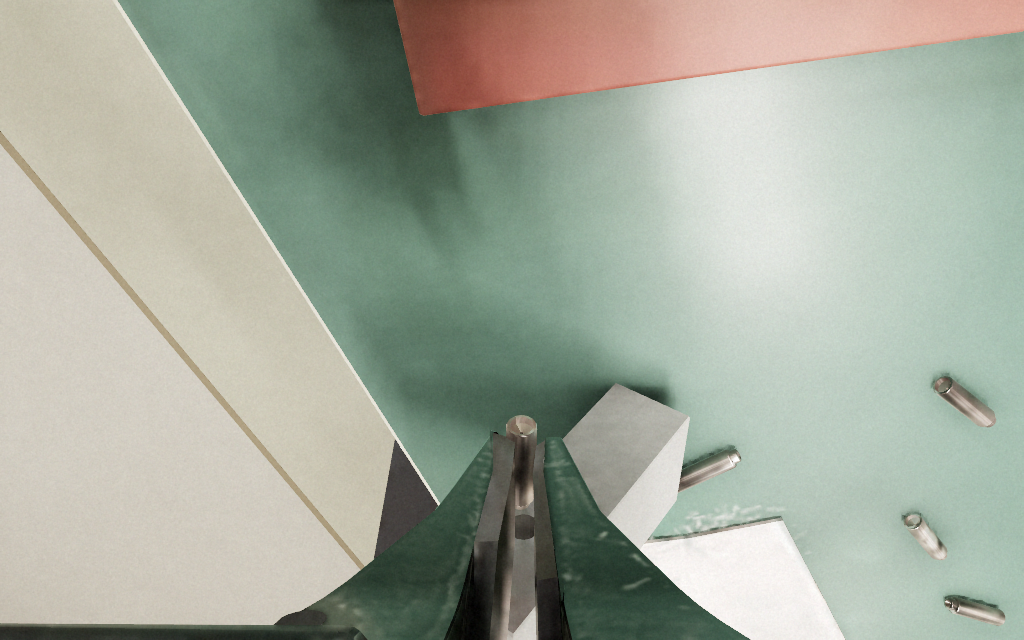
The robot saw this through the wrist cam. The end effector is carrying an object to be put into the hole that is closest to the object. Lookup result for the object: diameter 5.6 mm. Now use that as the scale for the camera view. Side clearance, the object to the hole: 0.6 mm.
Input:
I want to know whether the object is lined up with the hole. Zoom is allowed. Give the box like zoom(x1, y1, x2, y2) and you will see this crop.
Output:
zoom(330, 310, 660, 640)
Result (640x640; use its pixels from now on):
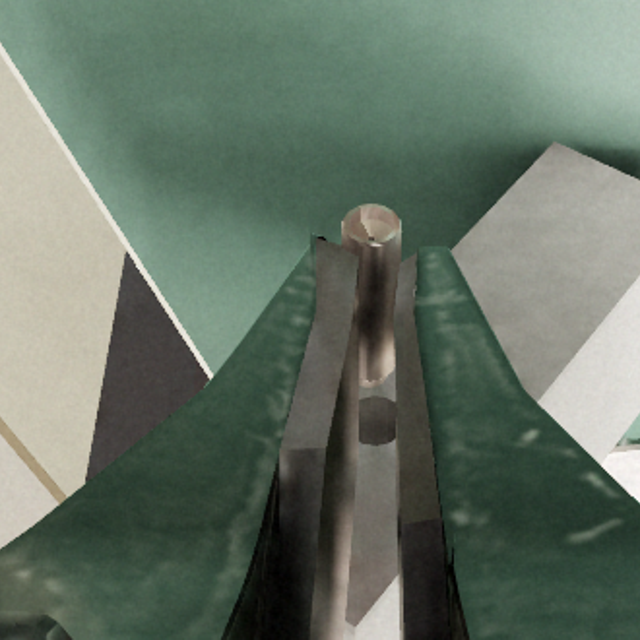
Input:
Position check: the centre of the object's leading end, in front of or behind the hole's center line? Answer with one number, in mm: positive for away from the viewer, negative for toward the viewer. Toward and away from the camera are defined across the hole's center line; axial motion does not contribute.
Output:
-9.0
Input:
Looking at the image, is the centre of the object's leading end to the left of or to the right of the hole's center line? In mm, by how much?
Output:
0.6 mm left
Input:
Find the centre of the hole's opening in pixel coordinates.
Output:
[375, 420]
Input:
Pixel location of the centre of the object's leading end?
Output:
[368, 374]
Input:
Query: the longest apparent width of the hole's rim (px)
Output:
60
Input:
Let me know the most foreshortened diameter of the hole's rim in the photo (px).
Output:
49
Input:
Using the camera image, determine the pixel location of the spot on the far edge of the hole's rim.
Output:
[374, 396]
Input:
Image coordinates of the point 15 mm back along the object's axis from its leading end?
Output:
[370, 269]
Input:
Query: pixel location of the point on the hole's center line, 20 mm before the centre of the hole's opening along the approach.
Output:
[373, 297]
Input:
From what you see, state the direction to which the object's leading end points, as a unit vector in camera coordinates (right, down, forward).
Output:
[-0.01, 0.79, 0.61]
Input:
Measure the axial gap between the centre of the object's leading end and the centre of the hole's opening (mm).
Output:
18.7
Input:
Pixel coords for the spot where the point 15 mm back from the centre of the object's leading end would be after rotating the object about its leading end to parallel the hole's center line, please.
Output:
[367, 269]
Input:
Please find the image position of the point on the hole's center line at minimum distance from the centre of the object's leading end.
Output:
[373, 305]
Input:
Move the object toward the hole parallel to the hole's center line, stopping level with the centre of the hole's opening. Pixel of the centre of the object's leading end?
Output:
[370, 489]
